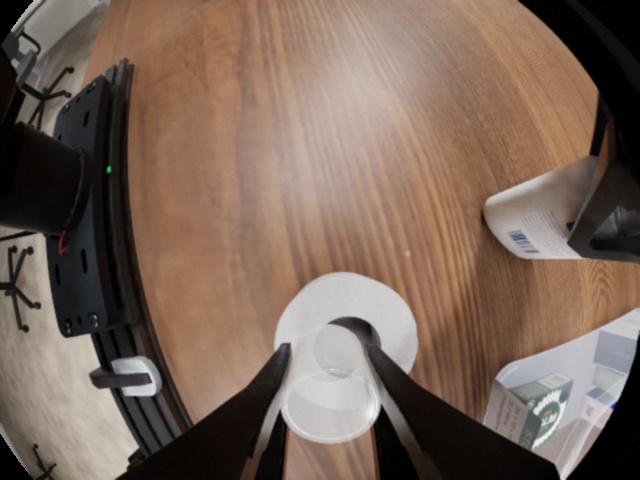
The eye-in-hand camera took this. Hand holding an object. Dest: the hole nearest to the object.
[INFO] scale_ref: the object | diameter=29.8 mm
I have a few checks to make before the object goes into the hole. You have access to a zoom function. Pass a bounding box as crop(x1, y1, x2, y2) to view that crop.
crop(210, 260, 420, 470)
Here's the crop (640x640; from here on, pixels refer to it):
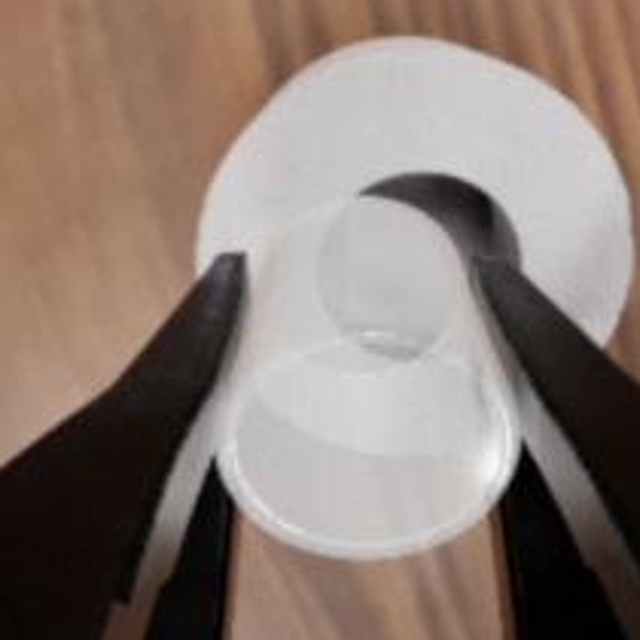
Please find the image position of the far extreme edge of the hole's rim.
(431, 360)
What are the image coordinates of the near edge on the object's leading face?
(347, 195)
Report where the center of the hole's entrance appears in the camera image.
(419, 271)
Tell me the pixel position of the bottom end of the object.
(361, 291)
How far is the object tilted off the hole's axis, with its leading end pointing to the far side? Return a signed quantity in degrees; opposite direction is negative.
-3.1
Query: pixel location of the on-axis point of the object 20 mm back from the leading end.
(364, 355)
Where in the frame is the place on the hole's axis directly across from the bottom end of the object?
(422, 279)
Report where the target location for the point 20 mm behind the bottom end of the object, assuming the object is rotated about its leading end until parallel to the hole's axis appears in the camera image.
(363, 348)
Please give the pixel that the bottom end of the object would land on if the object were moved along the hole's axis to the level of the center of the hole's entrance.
(361, 282)
